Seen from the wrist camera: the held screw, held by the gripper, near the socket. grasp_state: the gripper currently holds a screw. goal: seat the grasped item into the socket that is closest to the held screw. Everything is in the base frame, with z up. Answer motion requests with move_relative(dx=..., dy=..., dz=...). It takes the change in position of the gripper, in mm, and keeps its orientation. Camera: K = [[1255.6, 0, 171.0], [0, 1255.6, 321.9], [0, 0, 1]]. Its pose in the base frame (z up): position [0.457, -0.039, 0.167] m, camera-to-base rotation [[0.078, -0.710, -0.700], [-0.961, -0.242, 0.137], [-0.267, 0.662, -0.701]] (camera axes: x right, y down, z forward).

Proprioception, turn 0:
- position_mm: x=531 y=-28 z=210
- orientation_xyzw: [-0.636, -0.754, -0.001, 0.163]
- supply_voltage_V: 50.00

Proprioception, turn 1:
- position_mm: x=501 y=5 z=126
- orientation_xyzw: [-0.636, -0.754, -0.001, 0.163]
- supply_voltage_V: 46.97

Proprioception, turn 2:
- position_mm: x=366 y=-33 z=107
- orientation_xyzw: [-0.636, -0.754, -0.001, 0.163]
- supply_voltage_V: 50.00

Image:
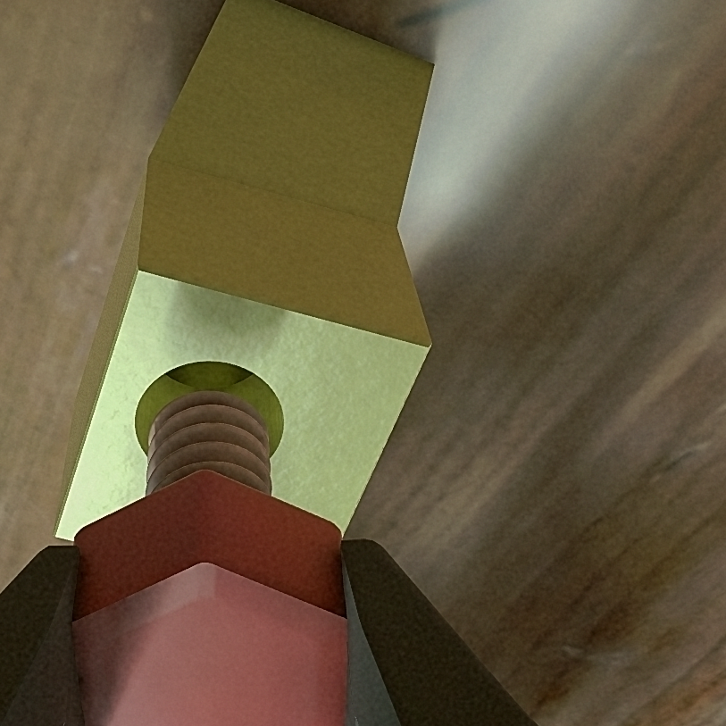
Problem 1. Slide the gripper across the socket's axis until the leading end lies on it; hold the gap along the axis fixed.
move_relative(dx=-5, dy=-1, dz=1)
